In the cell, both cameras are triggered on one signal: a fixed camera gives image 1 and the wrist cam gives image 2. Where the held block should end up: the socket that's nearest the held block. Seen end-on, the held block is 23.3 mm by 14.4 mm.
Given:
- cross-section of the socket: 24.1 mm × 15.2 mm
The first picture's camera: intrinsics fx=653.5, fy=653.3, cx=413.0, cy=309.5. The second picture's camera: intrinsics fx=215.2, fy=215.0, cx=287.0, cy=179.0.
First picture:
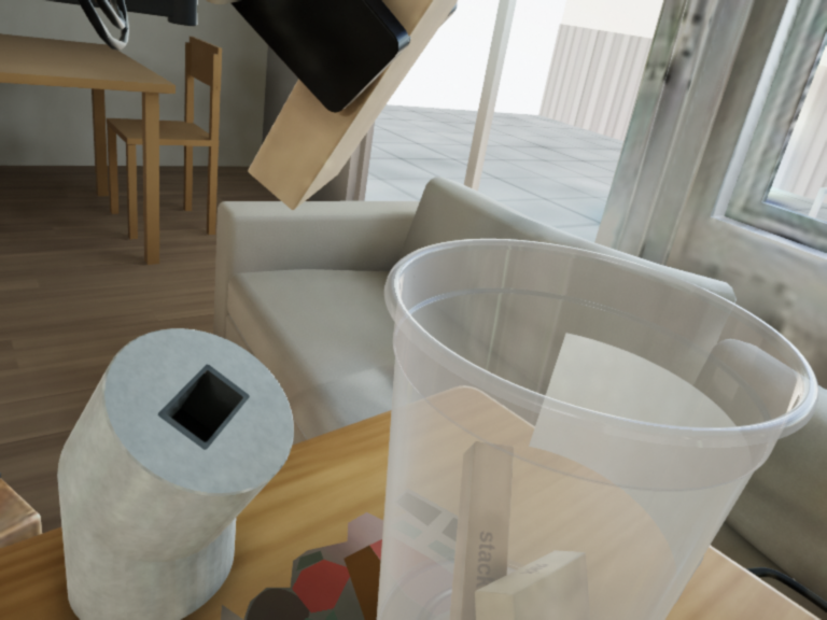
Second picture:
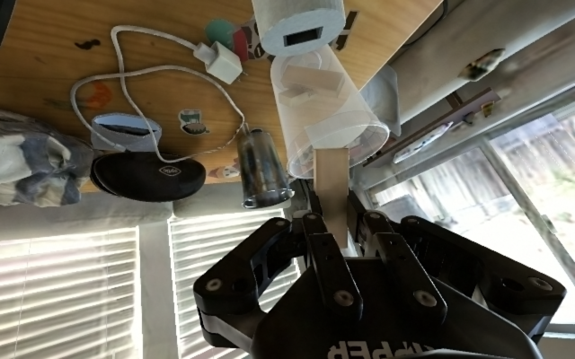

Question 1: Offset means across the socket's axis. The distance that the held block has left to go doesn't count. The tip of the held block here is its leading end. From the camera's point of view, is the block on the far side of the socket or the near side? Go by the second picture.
The near side

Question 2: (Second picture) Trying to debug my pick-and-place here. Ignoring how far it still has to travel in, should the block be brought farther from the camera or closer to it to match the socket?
Farther

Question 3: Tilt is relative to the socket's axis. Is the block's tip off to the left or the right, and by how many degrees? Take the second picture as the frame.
The right, 10°

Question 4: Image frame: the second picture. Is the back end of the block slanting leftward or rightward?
It slants leftward.

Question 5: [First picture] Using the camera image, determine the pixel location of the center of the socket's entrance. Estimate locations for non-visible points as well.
(206, 404)

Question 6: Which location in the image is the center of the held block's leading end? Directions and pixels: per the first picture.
(294, 173)

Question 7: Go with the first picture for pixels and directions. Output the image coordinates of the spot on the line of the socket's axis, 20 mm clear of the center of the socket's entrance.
(233, 367)

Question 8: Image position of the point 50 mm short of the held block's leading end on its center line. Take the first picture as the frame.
(398, 8)

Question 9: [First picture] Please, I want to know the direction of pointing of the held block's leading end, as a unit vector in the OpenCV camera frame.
[-0.54, 0.53, 0.65]

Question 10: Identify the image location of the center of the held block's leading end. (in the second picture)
(330, 148)

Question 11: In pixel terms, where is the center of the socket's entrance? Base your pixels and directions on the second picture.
(302, 37)

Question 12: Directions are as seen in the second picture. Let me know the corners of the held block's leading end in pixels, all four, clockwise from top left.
(312, 148), (343, 147), (349, 148), (315, 149)

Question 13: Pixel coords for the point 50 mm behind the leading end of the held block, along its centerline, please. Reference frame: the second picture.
(330, 214)

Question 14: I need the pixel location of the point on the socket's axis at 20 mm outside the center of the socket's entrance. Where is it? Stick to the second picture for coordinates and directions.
(307, 65)

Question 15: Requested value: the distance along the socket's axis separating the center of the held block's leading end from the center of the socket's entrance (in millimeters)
83.6 mm

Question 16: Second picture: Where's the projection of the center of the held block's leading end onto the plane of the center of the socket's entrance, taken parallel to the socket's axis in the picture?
(308, 23)

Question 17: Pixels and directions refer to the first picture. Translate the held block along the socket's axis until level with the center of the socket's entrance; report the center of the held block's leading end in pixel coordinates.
(169, 367)
